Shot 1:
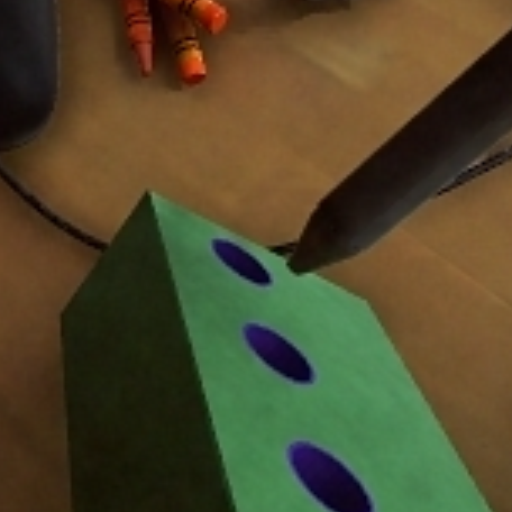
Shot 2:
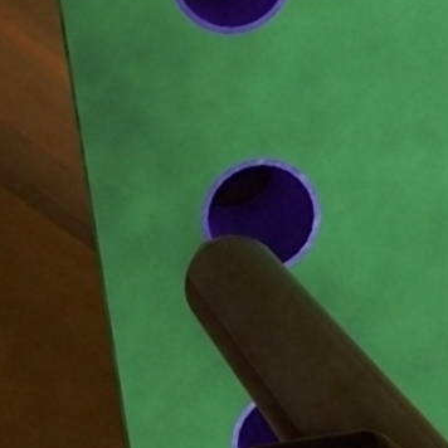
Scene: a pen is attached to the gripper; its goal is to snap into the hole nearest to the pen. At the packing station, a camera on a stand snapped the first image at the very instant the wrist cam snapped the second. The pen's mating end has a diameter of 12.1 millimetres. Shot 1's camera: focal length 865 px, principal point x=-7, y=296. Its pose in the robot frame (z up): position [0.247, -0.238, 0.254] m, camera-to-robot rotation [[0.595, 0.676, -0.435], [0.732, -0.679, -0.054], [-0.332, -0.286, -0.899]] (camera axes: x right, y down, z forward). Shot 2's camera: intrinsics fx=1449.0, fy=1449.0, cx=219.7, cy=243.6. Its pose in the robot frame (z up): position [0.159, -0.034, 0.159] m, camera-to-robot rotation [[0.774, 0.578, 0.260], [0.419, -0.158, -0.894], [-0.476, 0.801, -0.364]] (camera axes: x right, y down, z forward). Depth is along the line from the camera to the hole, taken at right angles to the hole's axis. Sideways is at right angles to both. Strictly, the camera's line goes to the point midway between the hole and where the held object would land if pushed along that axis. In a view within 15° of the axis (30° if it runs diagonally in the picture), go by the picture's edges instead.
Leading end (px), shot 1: x=291, y=271
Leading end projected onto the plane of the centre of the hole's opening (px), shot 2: x=194, y=220
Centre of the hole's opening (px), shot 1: x=279, y=353
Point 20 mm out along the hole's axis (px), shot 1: x=346, y=278
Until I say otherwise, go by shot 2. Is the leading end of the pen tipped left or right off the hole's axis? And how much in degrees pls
Left, 6 degrees
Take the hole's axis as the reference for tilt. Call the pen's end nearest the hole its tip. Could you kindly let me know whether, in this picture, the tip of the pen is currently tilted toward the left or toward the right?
The tip is tilted toward the left.
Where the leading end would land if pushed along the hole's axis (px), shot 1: x=239, y=331
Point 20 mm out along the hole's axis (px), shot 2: x=284, y=256
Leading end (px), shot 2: x=207, y=251
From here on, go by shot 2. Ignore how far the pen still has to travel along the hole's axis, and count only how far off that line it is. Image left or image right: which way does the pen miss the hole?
Image left
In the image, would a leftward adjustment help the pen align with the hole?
No
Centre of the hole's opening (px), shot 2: x=261, y=217
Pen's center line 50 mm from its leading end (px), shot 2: x=334, y=410
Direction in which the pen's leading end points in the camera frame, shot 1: [-0.57, 0.63, 0.52]
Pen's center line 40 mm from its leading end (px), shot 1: x=476, y=111
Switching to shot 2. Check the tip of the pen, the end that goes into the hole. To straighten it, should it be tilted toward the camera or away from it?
Away from it
